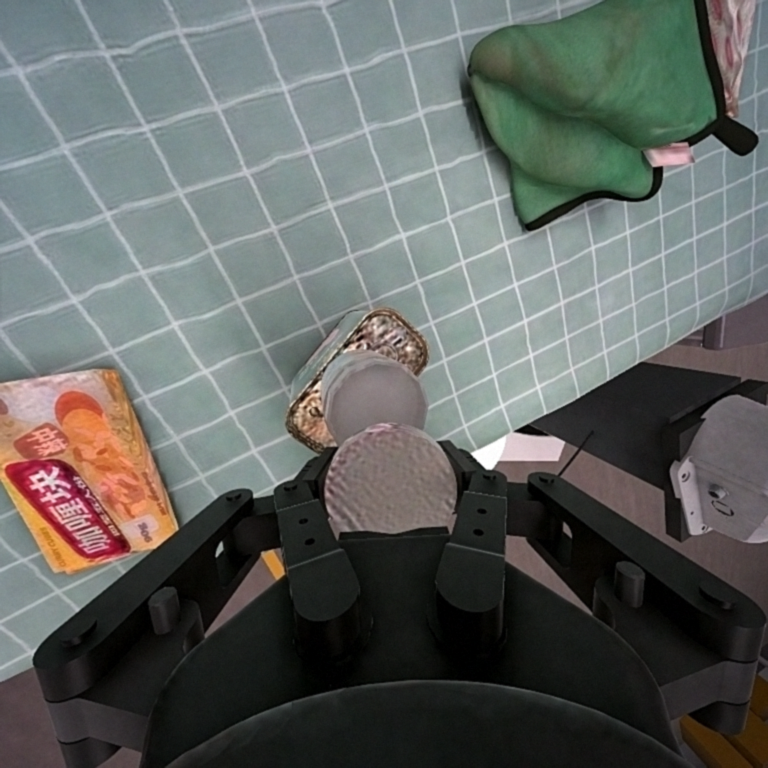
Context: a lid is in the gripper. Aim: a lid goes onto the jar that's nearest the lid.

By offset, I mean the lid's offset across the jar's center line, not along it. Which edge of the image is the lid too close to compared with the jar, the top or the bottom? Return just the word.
bottom

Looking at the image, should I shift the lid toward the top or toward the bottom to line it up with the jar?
Shift it toward the top of the image.

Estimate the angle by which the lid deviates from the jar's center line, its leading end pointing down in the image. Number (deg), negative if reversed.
+3.9

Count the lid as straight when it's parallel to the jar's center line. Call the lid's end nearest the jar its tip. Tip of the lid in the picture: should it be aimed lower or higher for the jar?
higher

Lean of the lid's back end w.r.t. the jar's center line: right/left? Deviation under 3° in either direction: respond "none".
Left

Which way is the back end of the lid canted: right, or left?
It's canted left.

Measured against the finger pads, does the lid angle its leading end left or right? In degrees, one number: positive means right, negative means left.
-0.1

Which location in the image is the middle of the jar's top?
(379, 412)

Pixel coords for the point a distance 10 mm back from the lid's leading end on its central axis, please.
(390, 493)

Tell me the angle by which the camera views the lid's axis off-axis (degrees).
28.7

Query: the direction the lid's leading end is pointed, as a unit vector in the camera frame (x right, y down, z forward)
[-0.01, -0.18, 0.98]

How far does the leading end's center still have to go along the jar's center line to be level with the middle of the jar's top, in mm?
13.1 mm
